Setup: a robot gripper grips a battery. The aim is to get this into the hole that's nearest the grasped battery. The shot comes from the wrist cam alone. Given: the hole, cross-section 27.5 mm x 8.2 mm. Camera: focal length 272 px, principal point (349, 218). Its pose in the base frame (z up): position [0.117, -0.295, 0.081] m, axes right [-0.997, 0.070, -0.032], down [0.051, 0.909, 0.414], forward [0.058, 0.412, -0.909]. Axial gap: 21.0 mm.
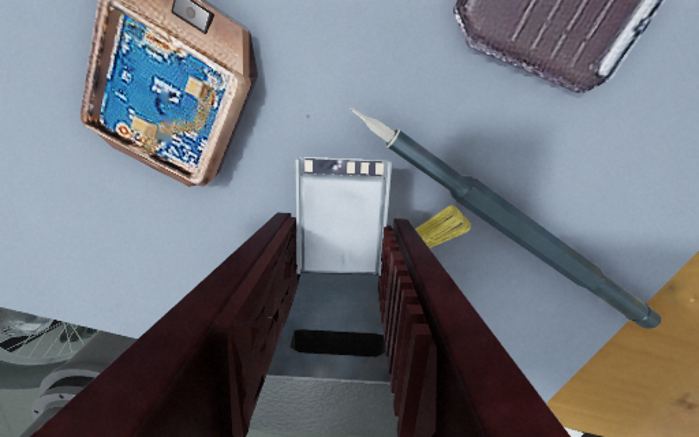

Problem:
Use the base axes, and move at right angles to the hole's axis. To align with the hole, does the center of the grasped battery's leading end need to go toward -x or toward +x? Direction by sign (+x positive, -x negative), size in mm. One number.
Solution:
0
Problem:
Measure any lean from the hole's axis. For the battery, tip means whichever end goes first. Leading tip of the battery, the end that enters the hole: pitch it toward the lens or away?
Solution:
Away
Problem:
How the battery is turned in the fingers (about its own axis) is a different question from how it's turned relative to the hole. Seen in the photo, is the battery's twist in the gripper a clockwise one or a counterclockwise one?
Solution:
It's a counterclockwise twist.
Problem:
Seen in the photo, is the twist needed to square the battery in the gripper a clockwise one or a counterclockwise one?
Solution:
It's a clockwise twist.
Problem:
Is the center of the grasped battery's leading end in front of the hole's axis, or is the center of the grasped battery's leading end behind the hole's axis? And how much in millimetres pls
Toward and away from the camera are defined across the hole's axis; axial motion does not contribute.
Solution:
behind, 5 mm
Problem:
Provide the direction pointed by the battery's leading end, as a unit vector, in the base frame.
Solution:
[0.11, 0.98, 0.15]
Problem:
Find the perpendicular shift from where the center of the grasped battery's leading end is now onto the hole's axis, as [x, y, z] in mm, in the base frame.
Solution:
[-0.3, 0.0, 4.8]
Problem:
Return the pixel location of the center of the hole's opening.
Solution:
(338, 342)
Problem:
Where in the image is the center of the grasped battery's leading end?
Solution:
(340, 273)
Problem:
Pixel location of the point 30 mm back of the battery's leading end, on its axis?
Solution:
(343, 163)
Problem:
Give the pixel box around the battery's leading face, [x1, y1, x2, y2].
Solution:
[296, 269, 383, 277]
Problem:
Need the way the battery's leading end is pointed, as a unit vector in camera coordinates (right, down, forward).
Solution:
[-0.04, 0.96, 0.28]
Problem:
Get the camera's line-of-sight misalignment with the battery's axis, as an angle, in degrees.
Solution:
63°
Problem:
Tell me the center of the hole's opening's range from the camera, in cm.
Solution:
8.8 cm
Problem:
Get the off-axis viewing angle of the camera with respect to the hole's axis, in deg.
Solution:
41°
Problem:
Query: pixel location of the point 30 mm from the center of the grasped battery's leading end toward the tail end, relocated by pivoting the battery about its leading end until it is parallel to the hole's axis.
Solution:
(343, 166)
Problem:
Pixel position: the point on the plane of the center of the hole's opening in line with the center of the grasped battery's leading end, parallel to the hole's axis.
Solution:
(338, 329)
